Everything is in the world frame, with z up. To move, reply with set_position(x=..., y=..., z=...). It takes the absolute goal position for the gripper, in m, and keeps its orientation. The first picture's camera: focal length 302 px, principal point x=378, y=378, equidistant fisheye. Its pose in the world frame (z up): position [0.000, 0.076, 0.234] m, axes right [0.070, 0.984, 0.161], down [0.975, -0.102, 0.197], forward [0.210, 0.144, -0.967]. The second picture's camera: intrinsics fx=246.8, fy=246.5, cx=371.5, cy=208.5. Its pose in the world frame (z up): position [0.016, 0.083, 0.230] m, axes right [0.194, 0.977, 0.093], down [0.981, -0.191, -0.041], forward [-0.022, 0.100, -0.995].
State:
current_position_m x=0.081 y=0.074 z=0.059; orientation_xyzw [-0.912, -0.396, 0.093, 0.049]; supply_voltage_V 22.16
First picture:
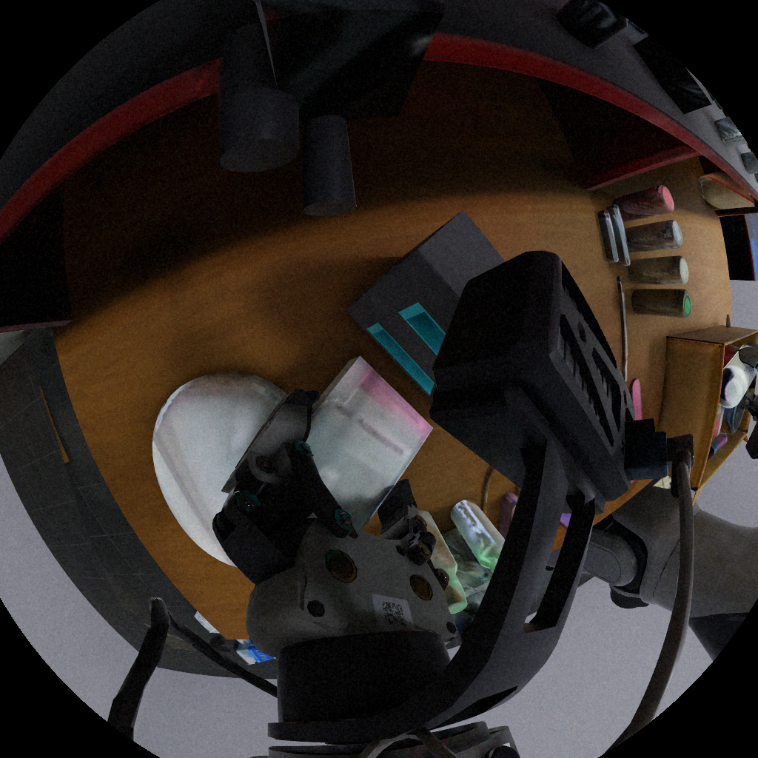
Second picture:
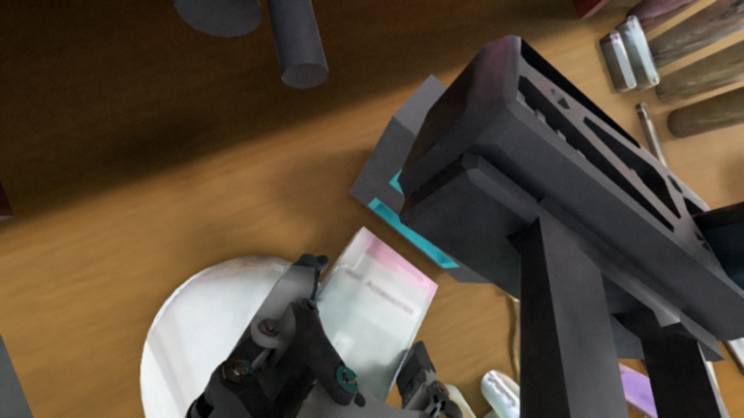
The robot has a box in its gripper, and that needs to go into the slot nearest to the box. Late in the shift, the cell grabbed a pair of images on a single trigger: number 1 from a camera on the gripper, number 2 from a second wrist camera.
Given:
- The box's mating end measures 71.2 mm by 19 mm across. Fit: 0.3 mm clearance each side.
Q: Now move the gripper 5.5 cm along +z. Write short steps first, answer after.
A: Now at x=0.081 y=0.074 z=0.059
Move by x=0.000 y=0.000 z=0.055
x: 0.081 + 0.000 = 0.081
y: 0.074 + 0.000 = 0.074
z: 0.059 + 0.055 = 0.114
Answer: set_position(x=0.081, y=0.074, z=0.114)
